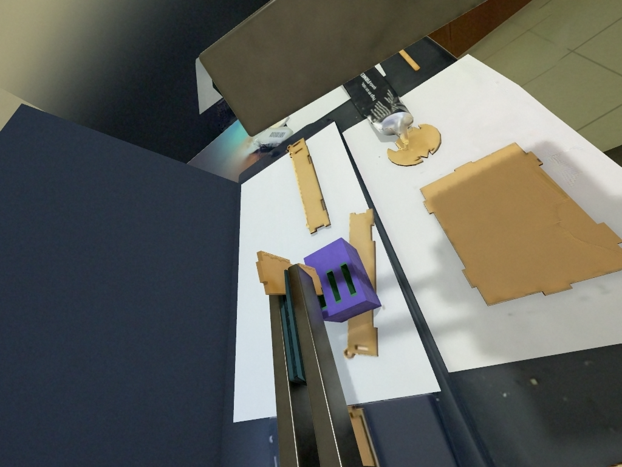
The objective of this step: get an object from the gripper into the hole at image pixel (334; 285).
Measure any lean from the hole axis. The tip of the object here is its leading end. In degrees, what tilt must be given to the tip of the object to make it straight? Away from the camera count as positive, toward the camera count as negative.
-13°
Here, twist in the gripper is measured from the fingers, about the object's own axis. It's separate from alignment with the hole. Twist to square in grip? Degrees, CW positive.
-4°
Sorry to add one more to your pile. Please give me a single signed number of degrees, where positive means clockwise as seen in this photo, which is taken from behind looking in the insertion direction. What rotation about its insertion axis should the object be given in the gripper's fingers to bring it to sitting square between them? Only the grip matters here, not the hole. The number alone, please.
-4
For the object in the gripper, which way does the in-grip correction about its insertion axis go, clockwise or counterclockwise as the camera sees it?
counterclockwise
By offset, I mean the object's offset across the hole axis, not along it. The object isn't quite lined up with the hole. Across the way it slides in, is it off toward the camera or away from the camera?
away
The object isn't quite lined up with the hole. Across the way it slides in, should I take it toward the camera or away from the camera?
toward
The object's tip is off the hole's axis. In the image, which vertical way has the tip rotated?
Up
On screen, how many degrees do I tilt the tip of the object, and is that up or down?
3°, down
